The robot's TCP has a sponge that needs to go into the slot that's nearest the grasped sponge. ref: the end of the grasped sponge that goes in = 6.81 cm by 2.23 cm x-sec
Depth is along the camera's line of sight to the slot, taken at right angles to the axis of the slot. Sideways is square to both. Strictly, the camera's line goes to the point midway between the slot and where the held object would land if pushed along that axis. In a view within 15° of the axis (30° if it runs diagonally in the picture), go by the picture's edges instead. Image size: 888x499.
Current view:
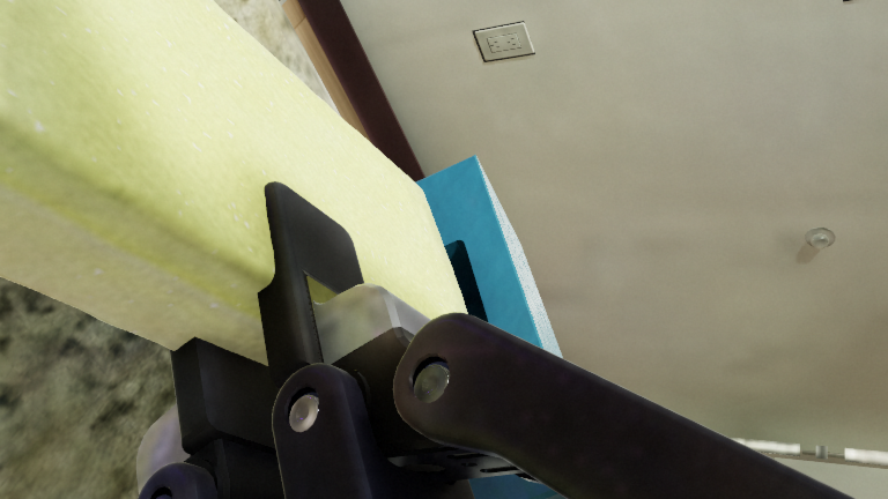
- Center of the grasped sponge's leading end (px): (425, 312)
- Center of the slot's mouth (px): (446, 344)
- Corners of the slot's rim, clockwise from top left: (388, 271), (464, 237), (523, 443), (423, 482)
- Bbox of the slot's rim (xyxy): [388, 237, 523, 482]
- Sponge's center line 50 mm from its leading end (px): (288, 217)
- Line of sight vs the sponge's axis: 40°
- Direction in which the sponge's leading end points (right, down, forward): [0.51, 0.42, 0.75]
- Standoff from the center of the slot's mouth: 11.5 mm
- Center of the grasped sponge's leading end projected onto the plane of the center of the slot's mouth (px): (444, 339)
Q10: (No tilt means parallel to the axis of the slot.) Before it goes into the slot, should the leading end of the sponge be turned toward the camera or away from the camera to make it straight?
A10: toward
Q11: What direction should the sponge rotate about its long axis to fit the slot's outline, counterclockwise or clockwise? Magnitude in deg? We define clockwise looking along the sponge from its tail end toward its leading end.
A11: 0°
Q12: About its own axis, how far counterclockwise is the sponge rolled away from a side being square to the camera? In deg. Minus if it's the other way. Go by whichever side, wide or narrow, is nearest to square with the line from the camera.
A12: -31
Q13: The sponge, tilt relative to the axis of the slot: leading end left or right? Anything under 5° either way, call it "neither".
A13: Right
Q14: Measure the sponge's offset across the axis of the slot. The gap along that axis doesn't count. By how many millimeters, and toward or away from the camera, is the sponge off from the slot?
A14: 1.8 mm away from the camera.
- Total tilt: 16°
